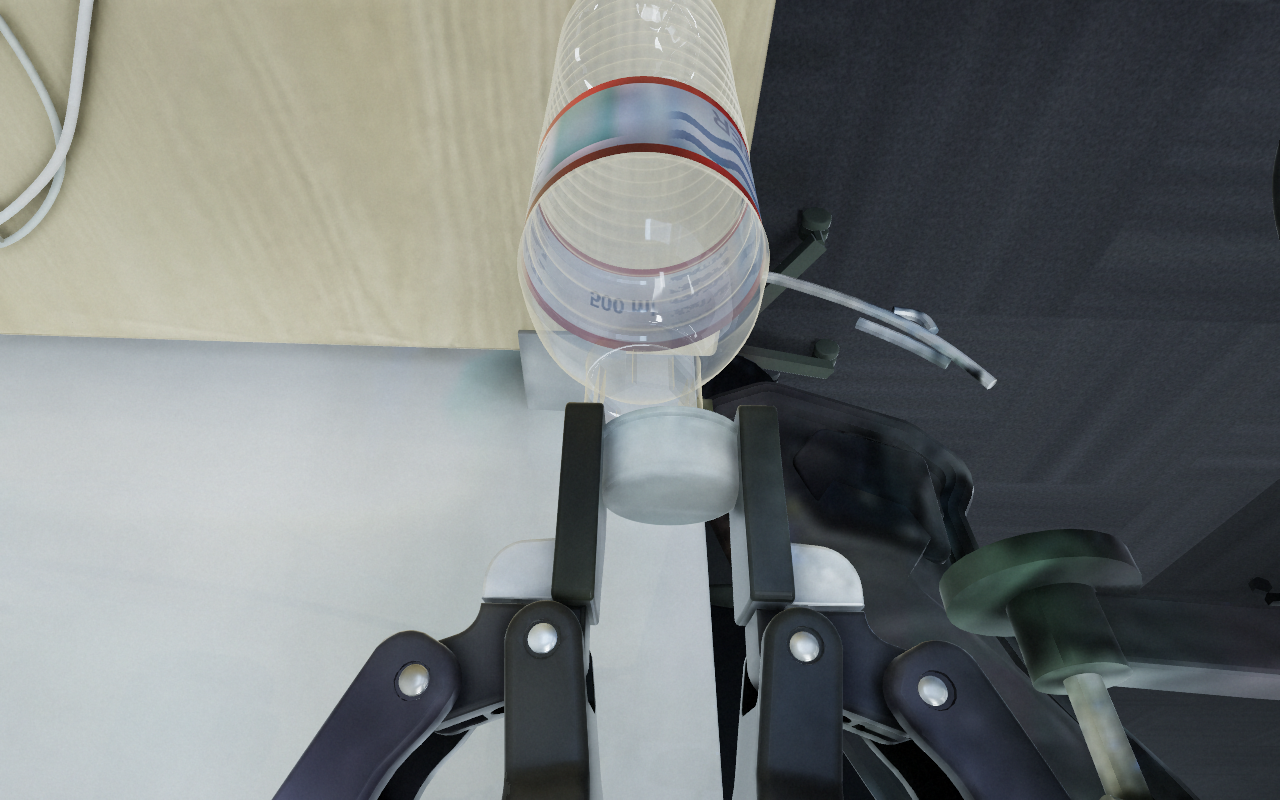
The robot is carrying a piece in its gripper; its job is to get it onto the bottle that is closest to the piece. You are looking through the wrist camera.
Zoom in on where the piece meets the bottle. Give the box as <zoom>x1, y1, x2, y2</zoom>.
<zoom>580, 240, 870, 530</zoom>
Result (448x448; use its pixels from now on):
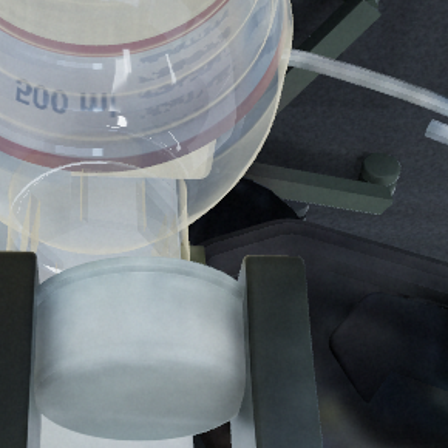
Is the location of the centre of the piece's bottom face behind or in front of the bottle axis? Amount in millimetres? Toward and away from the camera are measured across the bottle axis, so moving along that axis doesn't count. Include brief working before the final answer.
Leading end at (139, 313), bottle at (98, 272)
Gap along the axis ≈ 10.0 mm
Pushed straight on, it lands at (137, 254)
Its miss has a component of 16.8 px toward the viewer
Scale that way ≈ 4.81 px/mm
Offset = 16.8 / 4.81 = 3.5 mm
Final answer: 3.5 mm in front
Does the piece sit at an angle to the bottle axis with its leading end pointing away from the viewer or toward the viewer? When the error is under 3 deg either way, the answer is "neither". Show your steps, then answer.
If it were straight, the piece would be seen about 52° from end-on
It's seen about 62° from end-on
Its back end leans 62 - 52 = 10° away from the viewer, so its leading end points toward the viewer
Final answer: toward
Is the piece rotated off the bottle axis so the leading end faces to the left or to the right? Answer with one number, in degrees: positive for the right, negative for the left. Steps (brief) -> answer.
Leading end at (139, 313)
10 mm back along its center line: (140, 385)
If it were straight, that would be at (141, 379)
The difference has a component of 0.9 px to the left
At about 8.2 px/mm, that's 0.9 / 8.2 = 0.1 mm
Its back end leans asin(0.1 / 10) = 1° that way, so its leading end points to the right
Final answer: 1
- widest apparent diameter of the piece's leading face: 230 px
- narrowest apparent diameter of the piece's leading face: 108 px
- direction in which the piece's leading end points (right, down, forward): [0.01, -0.85, 0.53]
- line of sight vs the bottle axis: 50 deg
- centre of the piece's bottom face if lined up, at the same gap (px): (98, 331)
